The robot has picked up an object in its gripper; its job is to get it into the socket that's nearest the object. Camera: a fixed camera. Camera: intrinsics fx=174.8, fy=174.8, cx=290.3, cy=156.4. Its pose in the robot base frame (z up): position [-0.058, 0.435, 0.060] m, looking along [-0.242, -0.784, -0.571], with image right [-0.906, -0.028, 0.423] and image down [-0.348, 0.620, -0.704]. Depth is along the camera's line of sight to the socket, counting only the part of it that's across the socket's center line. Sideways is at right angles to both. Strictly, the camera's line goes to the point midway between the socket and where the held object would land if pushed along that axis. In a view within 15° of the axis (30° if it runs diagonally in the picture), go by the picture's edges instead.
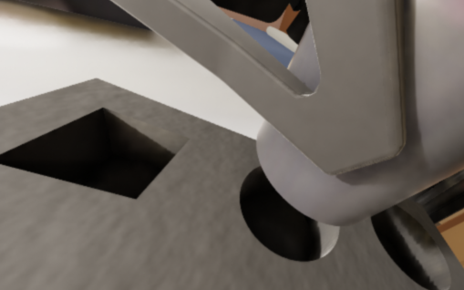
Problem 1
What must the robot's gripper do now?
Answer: Tilt the object's top 5.2 deg to the left and 6.4 deg away from the viewer, pivoting on its lower end. Move the object 2.2 mm to the right and 2.0 mm away from the viewer. Then push it straight in.
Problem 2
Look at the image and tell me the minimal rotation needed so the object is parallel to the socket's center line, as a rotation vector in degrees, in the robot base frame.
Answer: [8, 2, 0]
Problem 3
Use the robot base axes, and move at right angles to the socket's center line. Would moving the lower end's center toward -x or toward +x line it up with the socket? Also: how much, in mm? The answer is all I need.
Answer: 2.9 mm -x
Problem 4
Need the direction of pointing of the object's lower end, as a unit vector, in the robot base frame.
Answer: [0.03, -0.14, -0.99]
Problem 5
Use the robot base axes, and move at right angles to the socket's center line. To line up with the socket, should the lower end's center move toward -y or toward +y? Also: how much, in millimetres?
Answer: 0.7 mm -y
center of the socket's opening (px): (293, 202)
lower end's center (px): (320, 158)
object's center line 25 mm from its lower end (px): (365, 110)
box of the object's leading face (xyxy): [256, 113, 374, 226]
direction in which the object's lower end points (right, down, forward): [-0.44, 0.60, 0.67]
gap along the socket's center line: 31.5 mm
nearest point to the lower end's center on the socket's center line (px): (326, 159)
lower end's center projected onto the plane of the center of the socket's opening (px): (288, 201)
